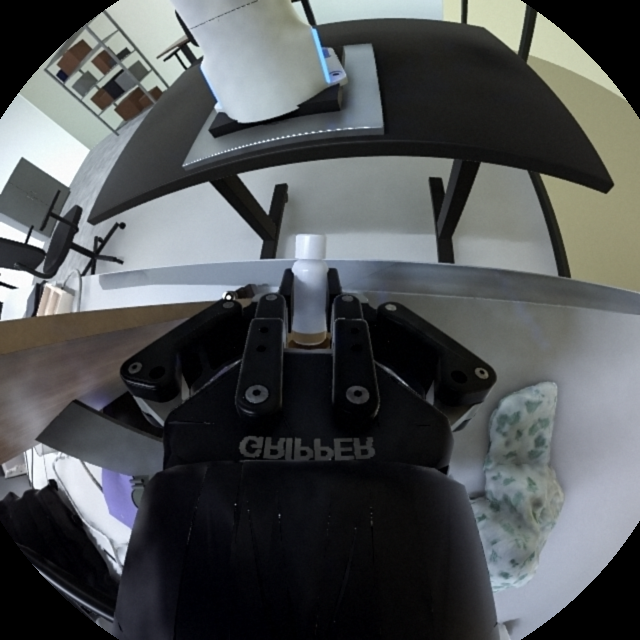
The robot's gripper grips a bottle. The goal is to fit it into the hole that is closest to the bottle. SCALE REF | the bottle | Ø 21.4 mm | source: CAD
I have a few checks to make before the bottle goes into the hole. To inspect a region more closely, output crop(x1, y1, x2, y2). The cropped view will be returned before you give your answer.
crop(250, 190, 460, 400)
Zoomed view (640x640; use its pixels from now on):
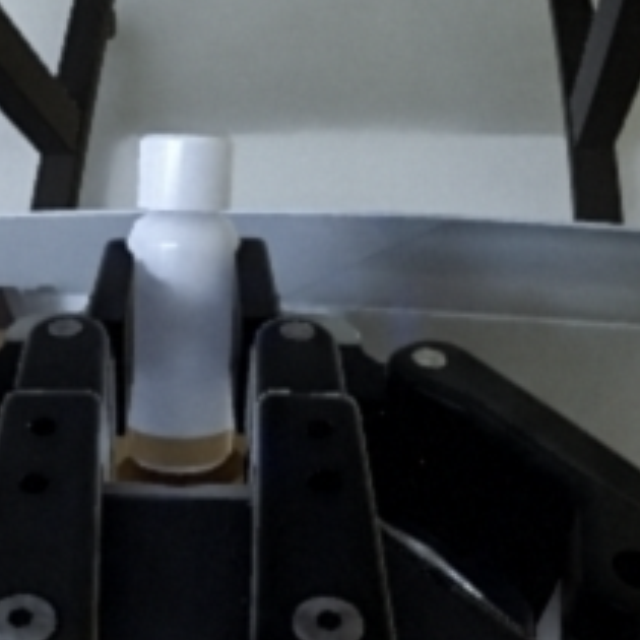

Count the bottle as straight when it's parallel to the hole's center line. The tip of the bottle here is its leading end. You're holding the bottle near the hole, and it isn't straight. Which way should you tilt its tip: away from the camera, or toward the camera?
away

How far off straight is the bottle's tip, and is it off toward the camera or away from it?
4°, toward the camera

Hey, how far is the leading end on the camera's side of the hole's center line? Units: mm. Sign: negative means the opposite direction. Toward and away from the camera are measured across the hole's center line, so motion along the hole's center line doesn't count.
-0.7

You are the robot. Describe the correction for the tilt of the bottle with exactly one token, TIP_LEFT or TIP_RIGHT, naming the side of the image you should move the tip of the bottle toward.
TIP_RIGHT

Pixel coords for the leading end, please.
(178, 455)

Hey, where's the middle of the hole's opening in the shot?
(180, 467)

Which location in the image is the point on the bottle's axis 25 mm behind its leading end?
(181, 335)

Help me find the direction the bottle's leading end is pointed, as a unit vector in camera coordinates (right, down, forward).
[-0.04, 0.96, 0.29]

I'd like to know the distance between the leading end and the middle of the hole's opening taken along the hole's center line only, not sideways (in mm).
2.3 mm

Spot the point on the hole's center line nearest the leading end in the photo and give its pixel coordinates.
(179, 457)

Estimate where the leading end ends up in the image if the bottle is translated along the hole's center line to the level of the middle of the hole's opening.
(179, 466)
